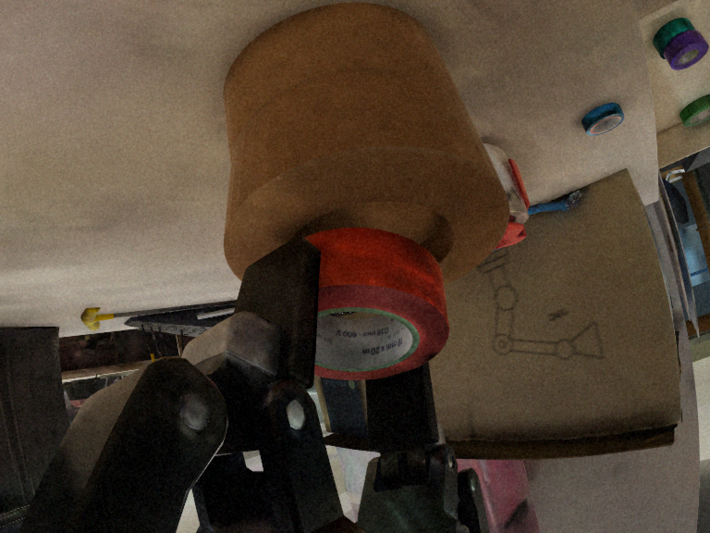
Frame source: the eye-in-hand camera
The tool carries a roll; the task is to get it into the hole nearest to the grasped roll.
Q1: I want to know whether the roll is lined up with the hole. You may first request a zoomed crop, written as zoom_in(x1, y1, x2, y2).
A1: zoom_in(150, 120, 530, 500)
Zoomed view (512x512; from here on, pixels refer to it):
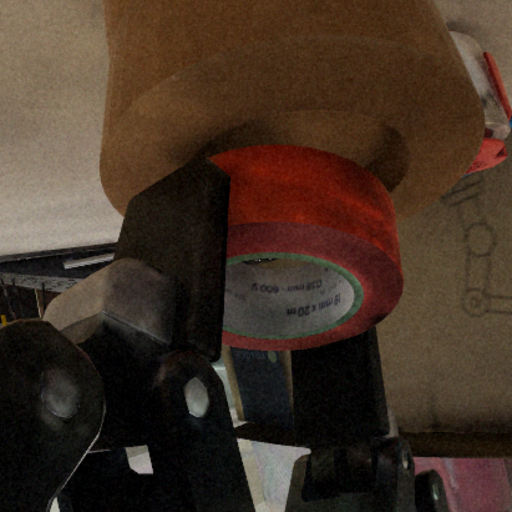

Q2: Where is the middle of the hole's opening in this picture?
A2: (298, 181)

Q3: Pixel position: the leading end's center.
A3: (278, 228)

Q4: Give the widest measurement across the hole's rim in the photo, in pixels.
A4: 229 px

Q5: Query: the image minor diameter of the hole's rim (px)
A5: 116 px

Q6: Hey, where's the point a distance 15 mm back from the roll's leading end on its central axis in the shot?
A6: (278, 284)

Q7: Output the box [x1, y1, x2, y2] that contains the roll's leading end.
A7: [161, 142, 393, 288]

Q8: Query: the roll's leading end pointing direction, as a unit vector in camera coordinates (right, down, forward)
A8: [-0.01, -0.75, 0.66]

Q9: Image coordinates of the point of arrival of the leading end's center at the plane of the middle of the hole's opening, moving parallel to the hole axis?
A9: (272, 188)

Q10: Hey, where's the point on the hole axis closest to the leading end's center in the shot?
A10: (304, 220)

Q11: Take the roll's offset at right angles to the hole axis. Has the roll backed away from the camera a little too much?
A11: Yes

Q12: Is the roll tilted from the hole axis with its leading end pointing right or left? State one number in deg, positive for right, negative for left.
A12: +5

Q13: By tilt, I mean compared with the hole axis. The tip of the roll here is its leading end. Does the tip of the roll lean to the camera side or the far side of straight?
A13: It leans to the far side, by 14°.

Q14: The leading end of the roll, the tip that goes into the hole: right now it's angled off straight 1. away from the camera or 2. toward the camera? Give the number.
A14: 1
